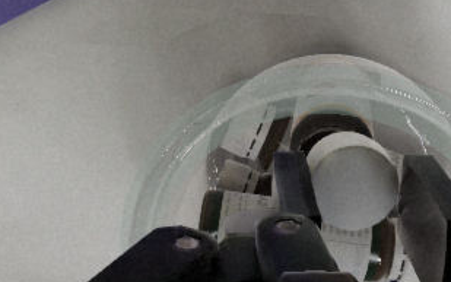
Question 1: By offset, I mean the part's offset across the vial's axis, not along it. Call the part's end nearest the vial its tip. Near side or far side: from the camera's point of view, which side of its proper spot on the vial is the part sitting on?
Near side
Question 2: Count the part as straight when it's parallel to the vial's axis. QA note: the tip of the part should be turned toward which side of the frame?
Right
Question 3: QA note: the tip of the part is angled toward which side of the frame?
Left
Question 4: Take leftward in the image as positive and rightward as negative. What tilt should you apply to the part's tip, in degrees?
-8.3°
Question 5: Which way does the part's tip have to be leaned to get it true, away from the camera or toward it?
Toward
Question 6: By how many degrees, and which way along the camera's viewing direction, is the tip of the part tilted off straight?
6.2° away from the camera
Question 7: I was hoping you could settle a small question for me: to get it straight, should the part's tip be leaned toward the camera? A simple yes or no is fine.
Yes
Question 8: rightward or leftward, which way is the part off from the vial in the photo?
rightward
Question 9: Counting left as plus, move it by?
3.5 mm
